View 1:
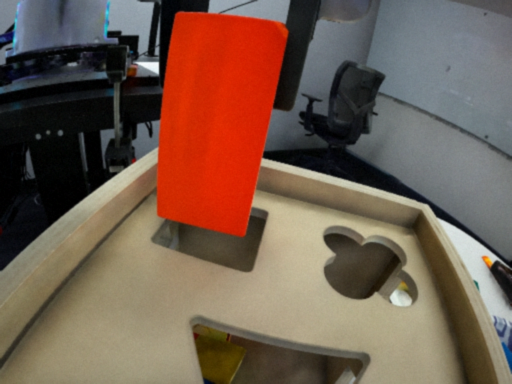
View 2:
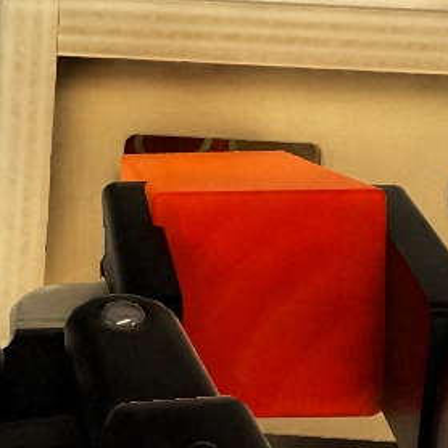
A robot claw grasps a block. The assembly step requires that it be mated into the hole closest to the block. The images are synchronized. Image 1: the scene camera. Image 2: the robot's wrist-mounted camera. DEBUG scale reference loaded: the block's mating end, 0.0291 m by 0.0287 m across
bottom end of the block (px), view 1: (210, 206)
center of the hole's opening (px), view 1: (215, 225)
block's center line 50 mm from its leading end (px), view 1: (232, 58)
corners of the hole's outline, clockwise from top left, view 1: (190, 190), (269, 211), (251, 273), (148, 240)
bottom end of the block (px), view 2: (204, 234)
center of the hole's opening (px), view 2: (216, 235)
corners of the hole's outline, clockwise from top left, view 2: (124, 133), (322, 143), (304, 334), (112, 324)
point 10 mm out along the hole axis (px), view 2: (224, 248)
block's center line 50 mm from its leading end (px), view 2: (255, 289)
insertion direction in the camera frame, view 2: [0.01, -0.16, 0.99]
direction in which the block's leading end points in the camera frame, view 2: [0.01, -0.08, 1.00]
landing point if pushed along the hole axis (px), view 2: (199, 226)
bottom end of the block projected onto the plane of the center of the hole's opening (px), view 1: (208, 220)

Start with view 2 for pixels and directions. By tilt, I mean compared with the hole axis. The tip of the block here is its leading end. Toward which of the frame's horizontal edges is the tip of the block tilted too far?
Toward the bottom edge

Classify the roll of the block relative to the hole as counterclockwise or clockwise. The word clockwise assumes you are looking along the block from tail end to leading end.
counterclockwise

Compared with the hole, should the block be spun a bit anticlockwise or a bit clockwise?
clockwise

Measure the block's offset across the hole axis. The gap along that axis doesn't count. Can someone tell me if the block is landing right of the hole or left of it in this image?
It's landing left of it.

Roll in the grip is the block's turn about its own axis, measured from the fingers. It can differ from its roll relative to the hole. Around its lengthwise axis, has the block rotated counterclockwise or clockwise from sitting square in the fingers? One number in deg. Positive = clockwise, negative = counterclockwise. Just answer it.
-2

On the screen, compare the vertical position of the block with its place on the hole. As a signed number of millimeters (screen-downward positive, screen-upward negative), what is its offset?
-2 mm

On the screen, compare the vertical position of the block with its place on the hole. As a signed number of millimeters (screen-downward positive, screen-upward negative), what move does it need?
+2 mm

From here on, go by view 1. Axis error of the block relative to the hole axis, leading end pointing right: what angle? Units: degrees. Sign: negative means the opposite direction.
-1
